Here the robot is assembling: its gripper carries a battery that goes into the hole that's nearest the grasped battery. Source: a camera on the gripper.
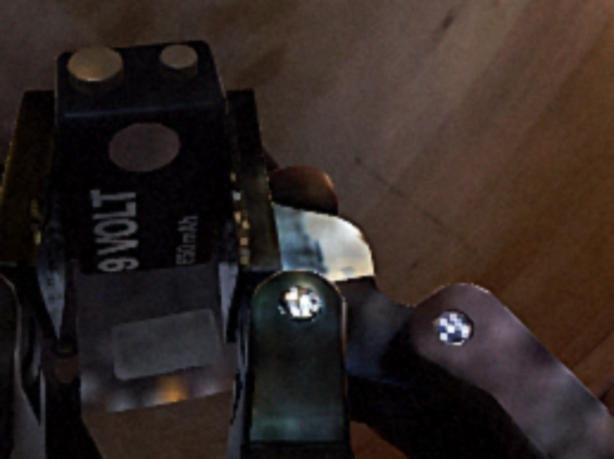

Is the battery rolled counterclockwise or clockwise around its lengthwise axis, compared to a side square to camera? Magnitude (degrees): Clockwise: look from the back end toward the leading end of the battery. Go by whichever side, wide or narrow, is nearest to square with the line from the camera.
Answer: counterclockwise, 5°
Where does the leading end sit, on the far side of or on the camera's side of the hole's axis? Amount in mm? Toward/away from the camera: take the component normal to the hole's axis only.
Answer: camera's side, 6.7 mm
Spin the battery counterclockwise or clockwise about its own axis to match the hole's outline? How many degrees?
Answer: counterclockwise, 1°
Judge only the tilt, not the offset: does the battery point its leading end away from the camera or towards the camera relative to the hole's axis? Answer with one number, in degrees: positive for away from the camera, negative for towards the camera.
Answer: +9
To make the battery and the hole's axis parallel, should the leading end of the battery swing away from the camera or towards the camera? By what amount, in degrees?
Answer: towards, 9°
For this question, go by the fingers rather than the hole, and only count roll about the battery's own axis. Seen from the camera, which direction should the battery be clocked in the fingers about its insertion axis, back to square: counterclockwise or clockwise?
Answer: clockwise
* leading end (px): [142, 240]
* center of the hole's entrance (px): [165, 343]
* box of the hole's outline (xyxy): [110, 306, 224, 381]
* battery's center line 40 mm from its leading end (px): [138, 97]
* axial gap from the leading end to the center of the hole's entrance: 48.7 mm
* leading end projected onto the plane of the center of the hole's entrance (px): [173, 363]
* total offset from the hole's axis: 6.8 mm
